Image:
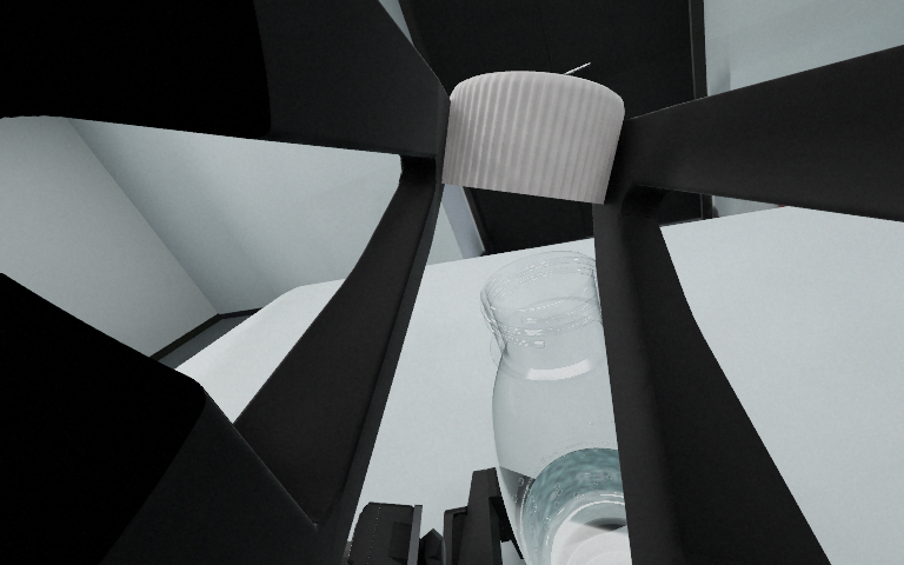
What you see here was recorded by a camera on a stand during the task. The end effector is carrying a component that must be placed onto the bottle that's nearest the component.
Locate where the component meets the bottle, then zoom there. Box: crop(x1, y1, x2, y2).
crop(340, 100, 700, 460)
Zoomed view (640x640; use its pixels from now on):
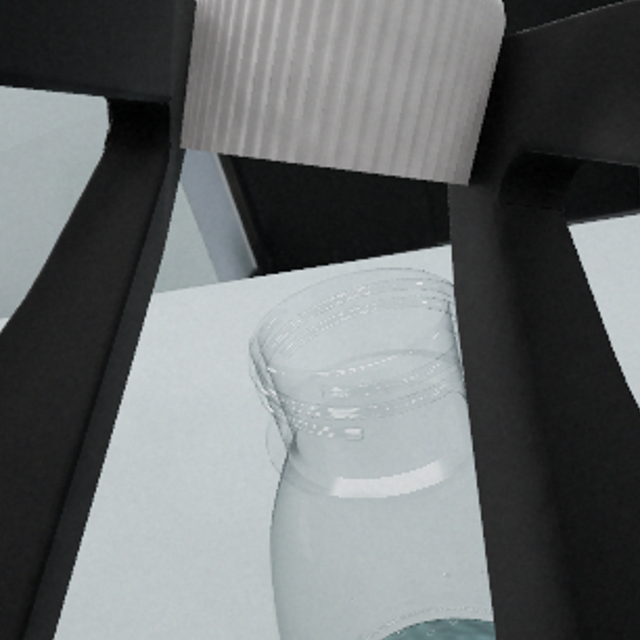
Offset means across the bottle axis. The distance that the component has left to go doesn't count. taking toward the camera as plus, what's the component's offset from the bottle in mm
+2.8 mm
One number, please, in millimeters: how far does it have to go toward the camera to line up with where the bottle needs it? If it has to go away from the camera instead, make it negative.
-2.8 mm
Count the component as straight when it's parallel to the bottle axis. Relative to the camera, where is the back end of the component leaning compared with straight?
Away from the camera
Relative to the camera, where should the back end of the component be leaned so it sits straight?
Toward the camera
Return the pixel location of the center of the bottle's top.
(347, 315)
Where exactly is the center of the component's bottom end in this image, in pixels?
(316, 165)
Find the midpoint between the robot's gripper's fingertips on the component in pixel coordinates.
(329, 91)
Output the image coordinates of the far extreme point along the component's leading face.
(304, 164)
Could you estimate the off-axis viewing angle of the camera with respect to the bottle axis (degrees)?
63°
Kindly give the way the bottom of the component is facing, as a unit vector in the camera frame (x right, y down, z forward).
[-0.12, 0.95, 0.28]
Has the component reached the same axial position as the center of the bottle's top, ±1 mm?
no
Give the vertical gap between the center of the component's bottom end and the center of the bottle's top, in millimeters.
20.6 mm
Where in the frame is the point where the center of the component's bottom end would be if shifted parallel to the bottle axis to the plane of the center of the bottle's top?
(360, 322)
